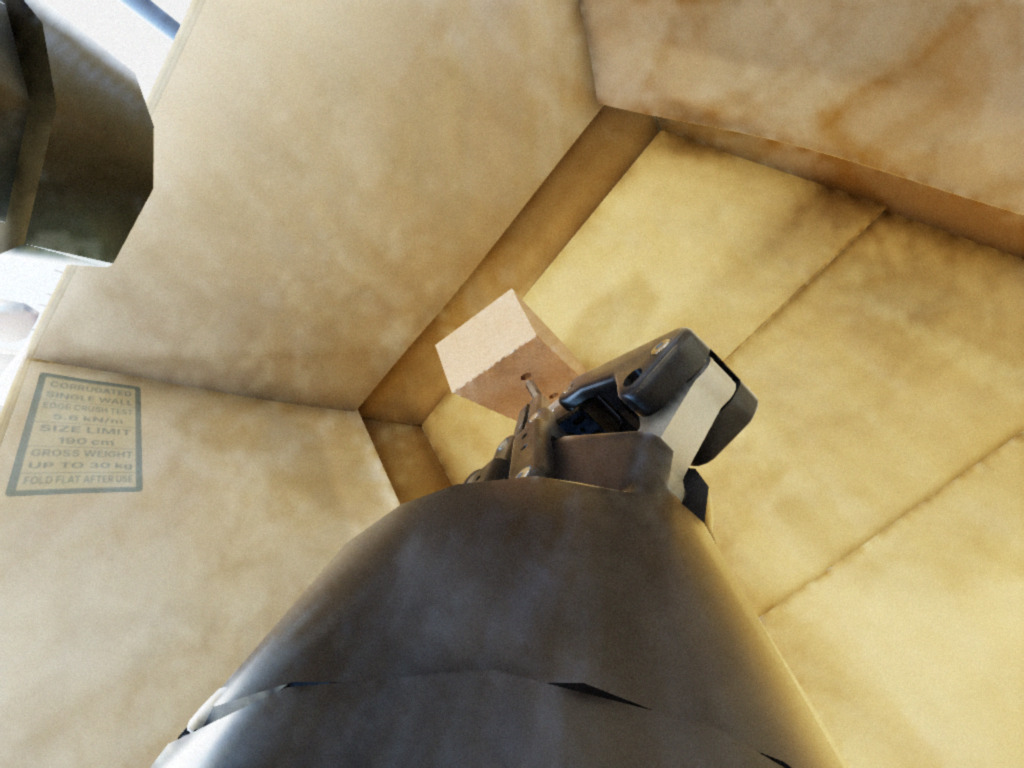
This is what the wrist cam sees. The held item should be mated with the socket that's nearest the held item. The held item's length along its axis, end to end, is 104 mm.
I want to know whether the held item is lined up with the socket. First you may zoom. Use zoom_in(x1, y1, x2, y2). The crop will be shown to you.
zoom_in(490, 340, 590, 440)
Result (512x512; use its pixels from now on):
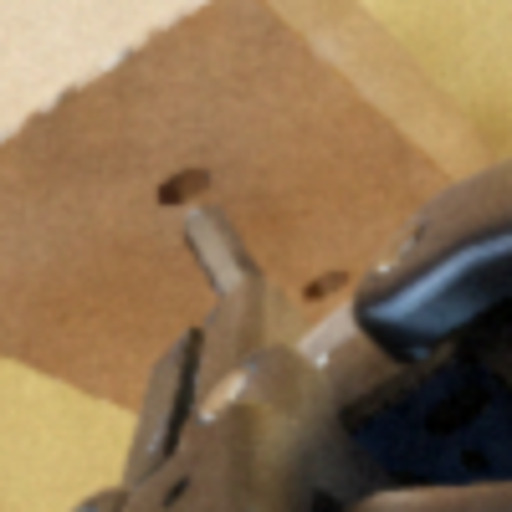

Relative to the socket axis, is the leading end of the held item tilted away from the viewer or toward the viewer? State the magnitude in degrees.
Can't tell exactly from this view: probably between 1° away and 29° away. A closer look or another angle would help.

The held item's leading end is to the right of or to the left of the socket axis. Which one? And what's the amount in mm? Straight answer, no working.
0 mm

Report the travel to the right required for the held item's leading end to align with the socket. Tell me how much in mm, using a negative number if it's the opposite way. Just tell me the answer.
0

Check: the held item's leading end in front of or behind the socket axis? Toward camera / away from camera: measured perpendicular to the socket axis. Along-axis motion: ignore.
Behind

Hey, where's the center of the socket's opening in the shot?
(184, 187)

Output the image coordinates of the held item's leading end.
(201, 221)

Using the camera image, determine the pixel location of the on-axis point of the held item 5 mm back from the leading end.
(220, 253)

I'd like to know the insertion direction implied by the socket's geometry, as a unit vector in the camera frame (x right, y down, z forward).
[-0.36, -0.80, 0.48]

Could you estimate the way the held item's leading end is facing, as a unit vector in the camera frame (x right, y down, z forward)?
[-0.39, -0.70, 0.60]

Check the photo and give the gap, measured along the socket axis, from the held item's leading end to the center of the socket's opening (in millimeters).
2 mm

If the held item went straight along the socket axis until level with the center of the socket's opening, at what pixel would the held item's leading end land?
(193, 204)

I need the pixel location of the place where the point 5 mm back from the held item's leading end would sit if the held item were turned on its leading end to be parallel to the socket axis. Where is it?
(218, 258)
